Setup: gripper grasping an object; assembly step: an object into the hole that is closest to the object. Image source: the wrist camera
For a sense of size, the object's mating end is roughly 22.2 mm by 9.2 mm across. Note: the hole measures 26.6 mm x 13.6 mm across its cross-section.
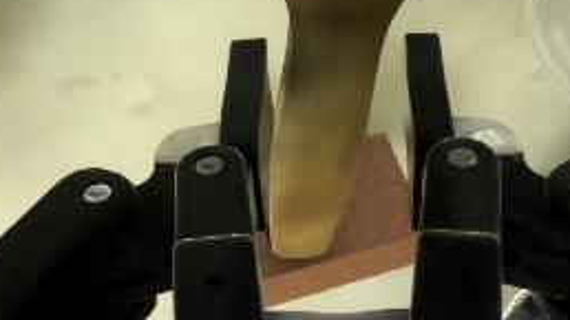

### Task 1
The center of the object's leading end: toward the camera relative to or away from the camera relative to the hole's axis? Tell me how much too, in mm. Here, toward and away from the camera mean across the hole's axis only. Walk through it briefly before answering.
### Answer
Leading end at [298, 246], hole at [301, 231]
Gap along the axis ≈ 2.1 mm
Pushed straight in, it lands at [298, 248]
Its miss has a component of 17.3 px toward the camera
Scale that way ≈ 2.43 px/mm
Offset = 17.3 / 2.43 = 7.1 mm
Final answer: toward, 7.1 mm
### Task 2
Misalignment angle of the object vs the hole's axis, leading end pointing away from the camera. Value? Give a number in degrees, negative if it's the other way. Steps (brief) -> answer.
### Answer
If it were straight, the object would be seen about 23° from end-on
It's seen about 14° from end-on
Its rear end leans 23 - 14 = 9° toward the camera, so its leading end points away from the camera
Final answer: 9
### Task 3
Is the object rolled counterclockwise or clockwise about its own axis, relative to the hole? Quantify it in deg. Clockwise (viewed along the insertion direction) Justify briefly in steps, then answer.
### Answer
Across its leading end, its midline runs from [279, 247] to [318, 245]
Matched to the hole, that would run from [280, 252] to [317, 240]
So it's rolled about 15° clockwise
Final answer: clockwise, 15 degrees
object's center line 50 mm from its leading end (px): [305, 208]
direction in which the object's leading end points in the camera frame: [-0.03, 0.34, 0.94]
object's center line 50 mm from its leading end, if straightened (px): [307, 186]
